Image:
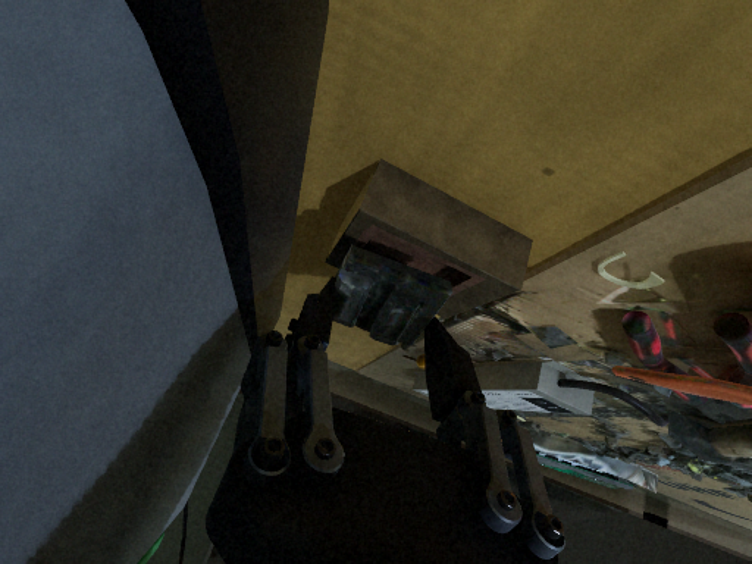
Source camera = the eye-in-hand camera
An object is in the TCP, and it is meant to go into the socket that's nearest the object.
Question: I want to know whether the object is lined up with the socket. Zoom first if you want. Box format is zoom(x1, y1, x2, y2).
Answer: zoom(270, 150, 520, 400)
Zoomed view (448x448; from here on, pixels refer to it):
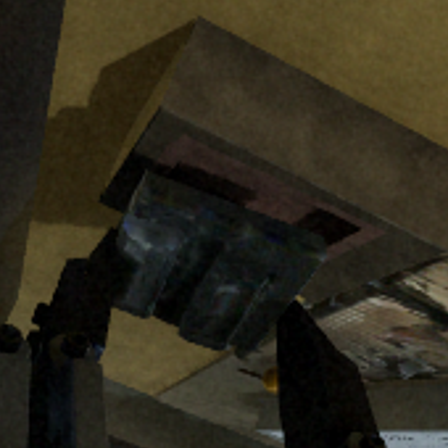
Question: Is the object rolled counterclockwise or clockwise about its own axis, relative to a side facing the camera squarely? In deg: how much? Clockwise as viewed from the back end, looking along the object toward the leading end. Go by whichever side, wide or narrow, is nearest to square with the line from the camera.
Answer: 22° clockwise
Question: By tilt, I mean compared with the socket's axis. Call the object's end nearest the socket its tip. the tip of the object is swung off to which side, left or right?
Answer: left
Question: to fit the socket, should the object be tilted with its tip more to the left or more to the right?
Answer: right
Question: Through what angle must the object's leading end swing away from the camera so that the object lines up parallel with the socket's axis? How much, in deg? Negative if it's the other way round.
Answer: -30
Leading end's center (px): (203, 253)
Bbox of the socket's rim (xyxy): [155, 150, 357, 263]
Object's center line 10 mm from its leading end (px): (202, 277)
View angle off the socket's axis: 65°
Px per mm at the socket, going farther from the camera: 1.4
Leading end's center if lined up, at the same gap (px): (229, 271)
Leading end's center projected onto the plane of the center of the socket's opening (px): (225, 193)
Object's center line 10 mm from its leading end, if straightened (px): (192, 284)
